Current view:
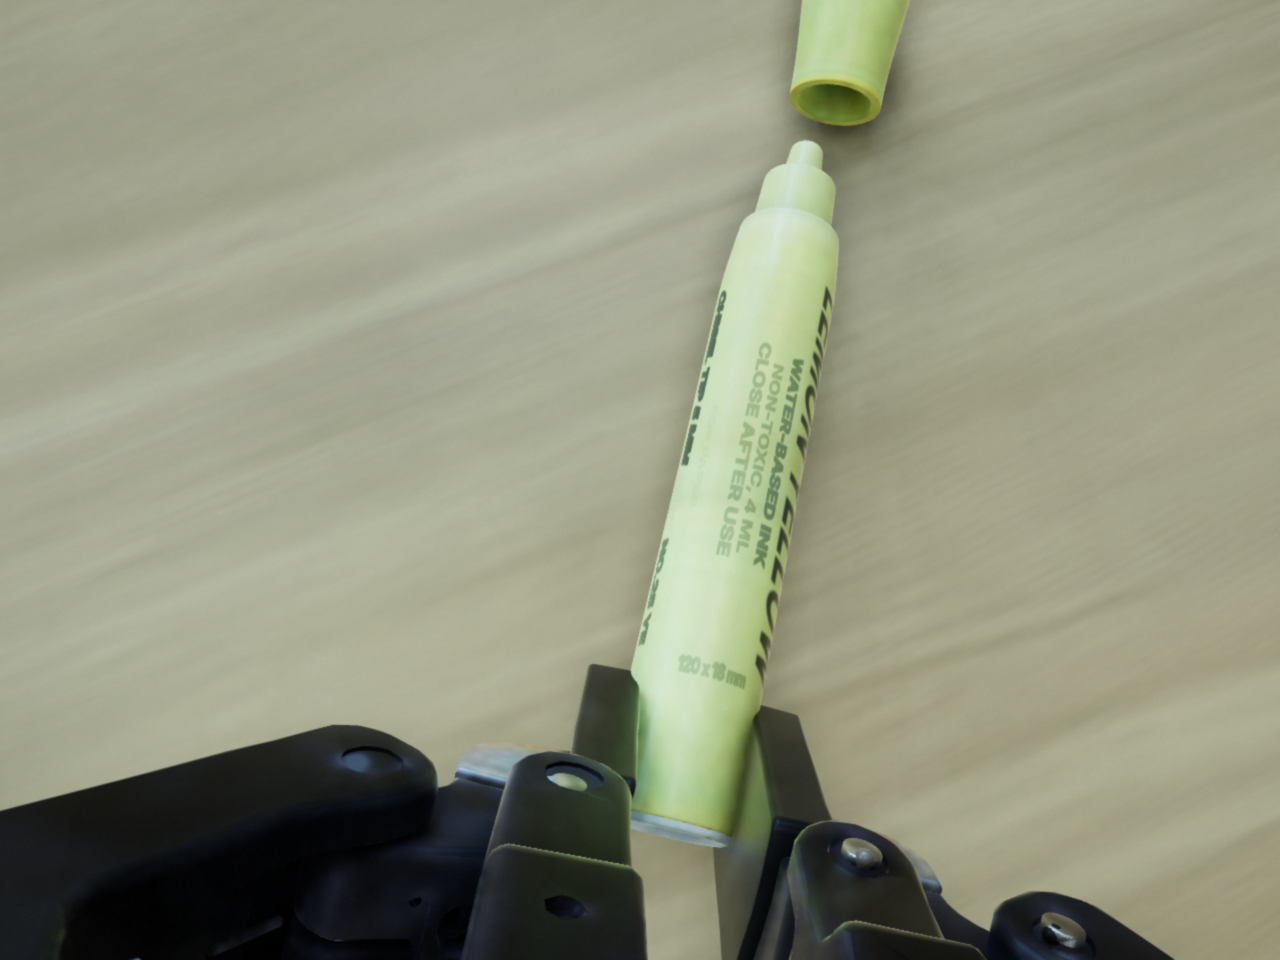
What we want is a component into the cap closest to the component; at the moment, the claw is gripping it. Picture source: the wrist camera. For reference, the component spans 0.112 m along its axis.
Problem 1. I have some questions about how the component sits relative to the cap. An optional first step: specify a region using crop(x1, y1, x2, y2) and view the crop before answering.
crop(610, 0, 1010, 400)
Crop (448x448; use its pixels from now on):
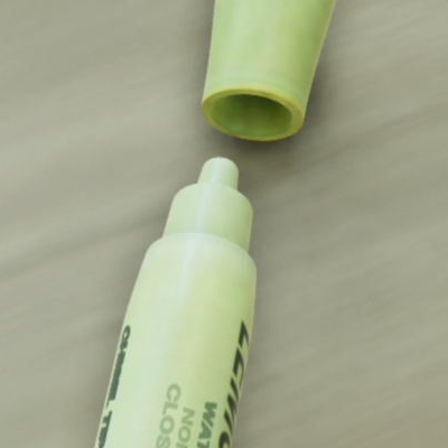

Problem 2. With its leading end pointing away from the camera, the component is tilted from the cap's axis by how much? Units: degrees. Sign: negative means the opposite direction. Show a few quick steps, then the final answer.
If it were straight, the component would be seen about 64° from end-on
It's seen about 51° from end-on
Its tail end leans 64 - 51 = 13° toward the camera, so its leading end points away from the camera
So: +13

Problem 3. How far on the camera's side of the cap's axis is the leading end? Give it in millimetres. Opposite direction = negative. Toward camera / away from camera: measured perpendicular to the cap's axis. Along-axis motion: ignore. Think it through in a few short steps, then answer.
Leading end at [223, 158], cap at [251, 116]
Gap along the axis ≈ 10.7 mm
Pushed straight in, it lands at [236, 91]
Its miss has a component of 21.8 px toward the camera
Scale that way ≈ 3.32 px/mm
Offset = 21.8 / 3.32 = 6.6 mm
So: +6.6

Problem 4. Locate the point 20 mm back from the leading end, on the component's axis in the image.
[199, 271]

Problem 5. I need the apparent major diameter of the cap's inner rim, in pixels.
84

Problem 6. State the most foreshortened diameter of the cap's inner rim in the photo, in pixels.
41

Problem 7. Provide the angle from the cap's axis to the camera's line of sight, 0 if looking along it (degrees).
62

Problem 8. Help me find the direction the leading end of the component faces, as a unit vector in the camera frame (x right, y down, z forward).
[0.22, -0.91, 0.36]

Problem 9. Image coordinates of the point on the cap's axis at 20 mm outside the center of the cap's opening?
[227, 238]

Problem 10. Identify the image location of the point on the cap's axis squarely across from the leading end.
[238, 180]

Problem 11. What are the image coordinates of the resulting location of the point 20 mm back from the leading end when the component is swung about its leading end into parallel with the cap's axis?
[197, 286]
